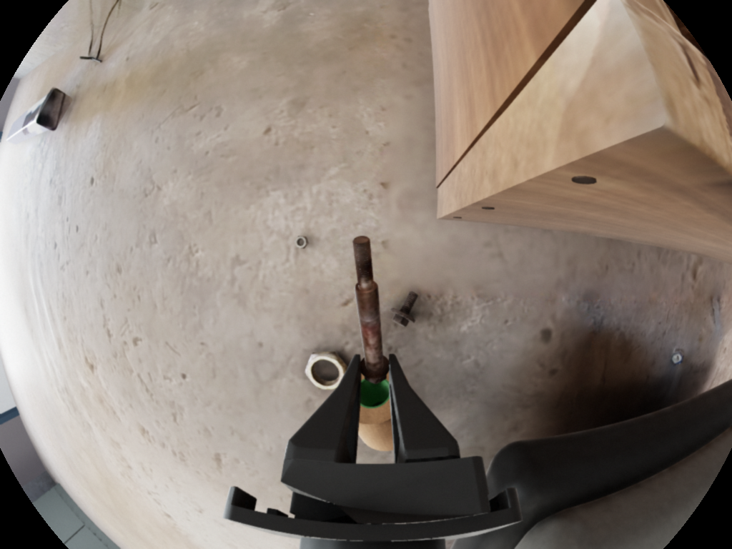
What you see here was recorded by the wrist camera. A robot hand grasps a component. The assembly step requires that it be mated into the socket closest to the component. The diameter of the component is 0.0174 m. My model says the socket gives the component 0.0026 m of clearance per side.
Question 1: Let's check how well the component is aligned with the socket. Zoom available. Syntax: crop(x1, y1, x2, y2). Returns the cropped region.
crop(320, 280, 460, 420)
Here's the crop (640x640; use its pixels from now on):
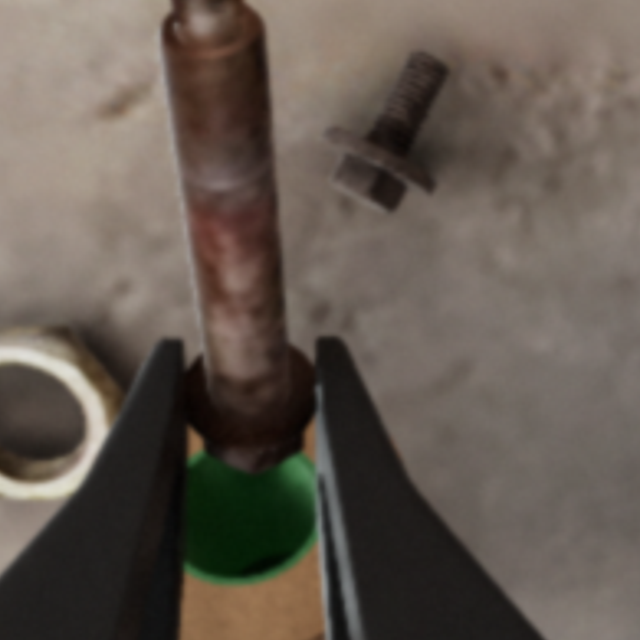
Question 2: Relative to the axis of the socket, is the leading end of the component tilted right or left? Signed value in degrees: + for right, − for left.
-7
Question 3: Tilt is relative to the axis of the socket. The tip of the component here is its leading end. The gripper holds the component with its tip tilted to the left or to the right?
The tip is tilted to the left.
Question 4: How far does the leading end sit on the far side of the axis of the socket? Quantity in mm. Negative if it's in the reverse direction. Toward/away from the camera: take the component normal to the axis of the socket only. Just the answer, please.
-2
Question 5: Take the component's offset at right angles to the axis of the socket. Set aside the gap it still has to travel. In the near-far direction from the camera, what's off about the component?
It's too near the camera.
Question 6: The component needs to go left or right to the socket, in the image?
Left
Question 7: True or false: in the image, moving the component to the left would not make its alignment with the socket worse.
True
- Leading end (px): (254, 431)
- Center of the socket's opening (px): (241, 509)
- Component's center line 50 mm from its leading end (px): (226, 167)
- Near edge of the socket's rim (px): (265, 572)
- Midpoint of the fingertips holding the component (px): (250, 366)
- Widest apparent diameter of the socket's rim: 158 px
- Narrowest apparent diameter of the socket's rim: 131 px
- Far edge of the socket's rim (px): (218, 449)
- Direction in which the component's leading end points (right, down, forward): [0.08, 0.80, 0.59]
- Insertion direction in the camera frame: [0.21, 0.78, 0.58]
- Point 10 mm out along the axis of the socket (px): (227, 475)
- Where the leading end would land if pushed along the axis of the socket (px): (281, 504)
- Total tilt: 7°
